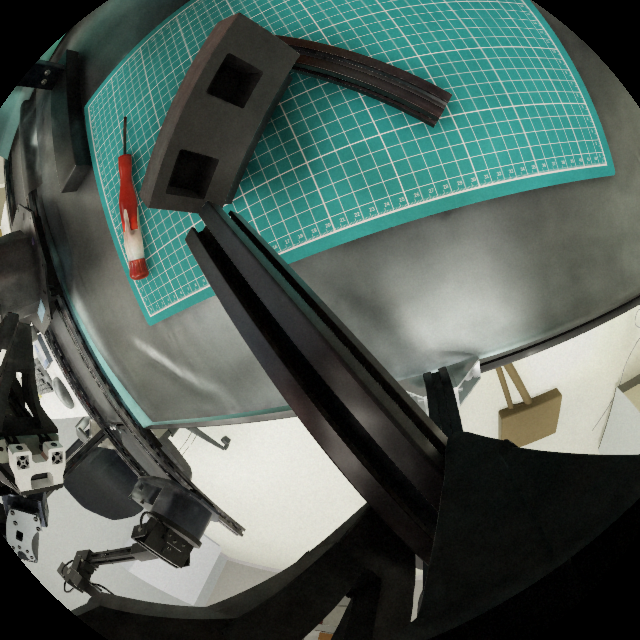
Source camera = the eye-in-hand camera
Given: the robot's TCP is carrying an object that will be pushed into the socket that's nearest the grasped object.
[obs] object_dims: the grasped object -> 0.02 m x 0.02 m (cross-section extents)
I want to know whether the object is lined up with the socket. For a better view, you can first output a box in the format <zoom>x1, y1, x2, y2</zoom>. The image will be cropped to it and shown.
<zoom>30, 50, 340, 360</zoom>
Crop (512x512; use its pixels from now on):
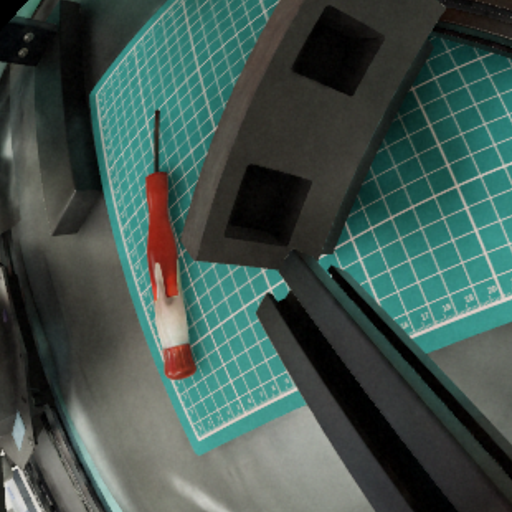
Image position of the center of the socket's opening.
(268, 207)
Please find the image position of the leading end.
(302, 292)
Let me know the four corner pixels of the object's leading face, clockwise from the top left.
(291, 247), (350, 273), (313, 332), (254, 315)
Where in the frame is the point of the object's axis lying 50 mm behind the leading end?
(396, 414)
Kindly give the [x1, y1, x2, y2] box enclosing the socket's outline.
[223, 163, 313, 247]
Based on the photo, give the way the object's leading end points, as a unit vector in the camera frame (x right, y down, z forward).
[-0.60, -0.68, 0.41]
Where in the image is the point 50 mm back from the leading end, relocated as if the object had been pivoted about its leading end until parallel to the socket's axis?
(417, 395)
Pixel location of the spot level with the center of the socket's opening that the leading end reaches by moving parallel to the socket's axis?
(266, 260)
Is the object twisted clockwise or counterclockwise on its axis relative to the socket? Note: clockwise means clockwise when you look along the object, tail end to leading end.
clockwise
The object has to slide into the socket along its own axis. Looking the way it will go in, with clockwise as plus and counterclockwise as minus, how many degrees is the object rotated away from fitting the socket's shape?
+10°
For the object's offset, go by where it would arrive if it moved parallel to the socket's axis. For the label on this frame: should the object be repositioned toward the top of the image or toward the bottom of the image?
Top
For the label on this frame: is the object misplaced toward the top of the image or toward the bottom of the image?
Bottom
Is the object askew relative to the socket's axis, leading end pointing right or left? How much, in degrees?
right, 6°
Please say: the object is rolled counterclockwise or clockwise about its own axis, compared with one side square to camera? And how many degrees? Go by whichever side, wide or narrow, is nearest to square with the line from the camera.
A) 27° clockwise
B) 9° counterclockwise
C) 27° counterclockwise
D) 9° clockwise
C
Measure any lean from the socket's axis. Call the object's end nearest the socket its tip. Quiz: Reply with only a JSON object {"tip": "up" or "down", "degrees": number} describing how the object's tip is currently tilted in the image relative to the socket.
{"tip": "up", "degrees": 2}
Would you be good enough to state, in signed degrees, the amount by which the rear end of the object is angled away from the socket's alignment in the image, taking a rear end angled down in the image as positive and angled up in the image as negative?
+2°
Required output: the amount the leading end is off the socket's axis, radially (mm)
17 mm
